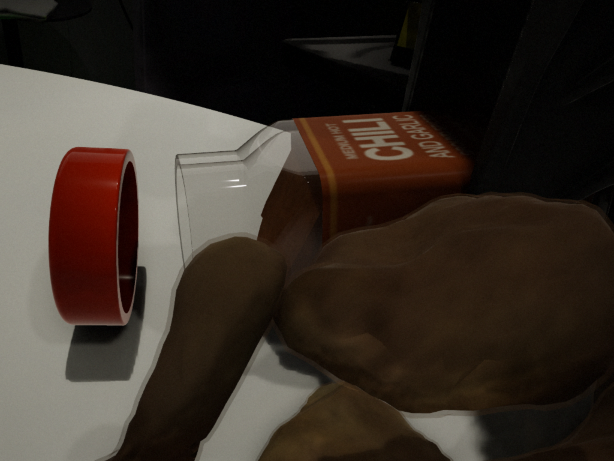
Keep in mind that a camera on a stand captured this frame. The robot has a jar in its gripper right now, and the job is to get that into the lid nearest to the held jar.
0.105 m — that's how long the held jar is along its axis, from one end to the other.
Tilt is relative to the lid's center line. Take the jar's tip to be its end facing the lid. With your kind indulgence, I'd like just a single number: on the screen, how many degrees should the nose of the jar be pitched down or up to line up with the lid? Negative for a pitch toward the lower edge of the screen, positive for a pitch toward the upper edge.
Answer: +7°

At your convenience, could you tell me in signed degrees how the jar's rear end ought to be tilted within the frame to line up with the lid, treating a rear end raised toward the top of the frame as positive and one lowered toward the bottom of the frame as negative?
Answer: -7°

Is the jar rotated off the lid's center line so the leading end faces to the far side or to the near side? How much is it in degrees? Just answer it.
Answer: 3° to the far side

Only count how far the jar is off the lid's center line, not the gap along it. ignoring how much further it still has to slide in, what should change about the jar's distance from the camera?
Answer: make it farther

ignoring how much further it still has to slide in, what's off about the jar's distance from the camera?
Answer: it's too close

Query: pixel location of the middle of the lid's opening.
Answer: [128, 236]

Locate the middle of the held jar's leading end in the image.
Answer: [184, 229]

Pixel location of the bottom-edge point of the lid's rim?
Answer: [126, 313]

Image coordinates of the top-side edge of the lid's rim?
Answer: [131, 161]

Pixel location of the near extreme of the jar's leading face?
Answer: [178, 229]

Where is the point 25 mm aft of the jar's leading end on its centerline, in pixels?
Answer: [281, 220]

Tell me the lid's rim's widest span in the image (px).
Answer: 152

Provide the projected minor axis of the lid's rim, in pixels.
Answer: 19

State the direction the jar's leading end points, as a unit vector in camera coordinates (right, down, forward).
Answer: [-0.98, 0.10, -0.16]

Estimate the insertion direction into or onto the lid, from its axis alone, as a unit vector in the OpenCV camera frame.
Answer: [-0.98, -0.03, -0.21]

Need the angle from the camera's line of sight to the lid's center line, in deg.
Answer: 83

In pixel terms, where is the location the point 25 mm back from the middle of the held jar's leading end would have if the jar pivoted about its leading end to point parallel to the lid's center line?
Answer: [281, 232]

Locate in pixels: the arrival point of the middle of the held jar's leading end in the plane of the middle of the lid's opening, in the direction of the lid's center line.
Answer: [127, 228]

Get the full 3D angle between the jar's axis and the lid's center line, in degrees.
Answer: 8
